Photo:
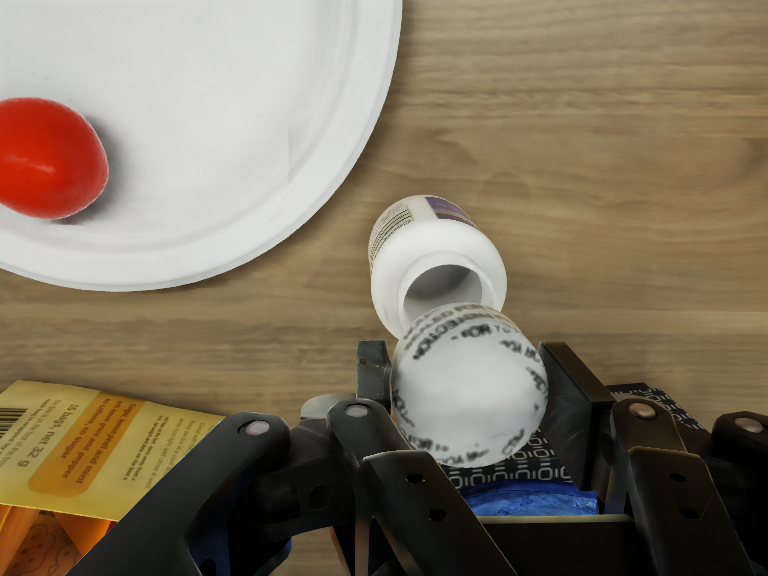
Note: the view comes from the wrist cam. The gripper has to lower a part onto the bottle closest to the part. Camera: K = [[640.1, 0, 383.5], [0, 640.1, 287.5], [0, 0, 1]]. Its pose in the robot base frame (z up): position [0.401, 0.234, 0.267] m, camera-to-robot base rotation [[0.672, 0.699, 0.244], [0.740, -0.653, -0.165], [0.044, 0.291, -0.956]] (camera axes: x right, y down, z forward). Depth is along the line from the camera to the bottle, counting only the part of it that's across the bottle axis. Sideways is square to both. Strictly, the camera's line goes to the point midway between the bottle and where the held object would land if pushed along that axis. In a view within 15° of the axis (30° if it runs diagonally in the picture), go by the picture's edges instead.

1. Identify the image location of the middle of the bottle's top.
(448, 308)
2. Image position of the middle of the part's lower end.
(461, 369)
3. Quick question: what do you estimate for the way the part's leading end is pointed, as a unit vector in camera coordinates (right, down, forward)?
[-0.06, -0.27, 0.96]
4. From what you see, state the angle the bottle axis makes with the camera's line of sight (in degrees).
20 deg
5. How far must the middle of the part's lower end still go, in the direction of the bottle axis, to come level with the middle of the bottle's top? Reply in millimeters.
29.5 mm
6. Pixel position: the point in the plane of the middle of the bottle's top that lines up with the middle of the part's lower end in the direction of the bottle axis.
(446, 330)
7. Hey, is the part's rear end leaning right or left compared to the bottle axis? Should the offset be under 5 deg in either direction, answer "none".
none
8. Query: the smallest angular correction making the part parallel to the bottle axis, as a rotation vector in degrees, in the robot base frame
[2, 0, 0]
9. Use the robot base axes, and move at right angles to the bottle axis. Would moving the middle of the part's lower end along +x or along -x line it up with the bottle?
-x
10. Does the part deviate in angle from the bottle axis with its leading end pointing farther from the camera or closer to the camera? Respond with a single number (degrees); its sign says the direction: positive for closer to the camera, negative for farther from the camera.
-1
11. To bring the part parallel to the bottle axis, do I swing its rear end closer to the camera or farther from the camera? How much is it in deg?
Farther, 1 deg
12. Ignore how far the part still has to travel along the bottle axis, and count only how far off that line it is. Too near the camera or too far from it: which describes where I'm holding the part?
Too far from it.
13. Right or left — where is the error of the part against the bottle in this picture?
Left
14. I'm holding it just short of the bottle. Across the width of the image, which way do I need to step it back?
To the right.
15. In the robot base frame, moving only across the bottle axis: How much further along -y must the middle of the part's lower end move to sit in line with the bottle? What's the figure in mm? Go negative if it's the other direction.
-5.1
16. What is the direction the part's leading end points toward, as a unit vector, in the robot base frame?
[0.01, -0.03, -1.00]
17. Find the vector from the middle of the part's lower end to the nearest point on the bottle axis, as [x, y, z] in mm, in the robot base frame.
[-4.9, 5.1, 0.0]
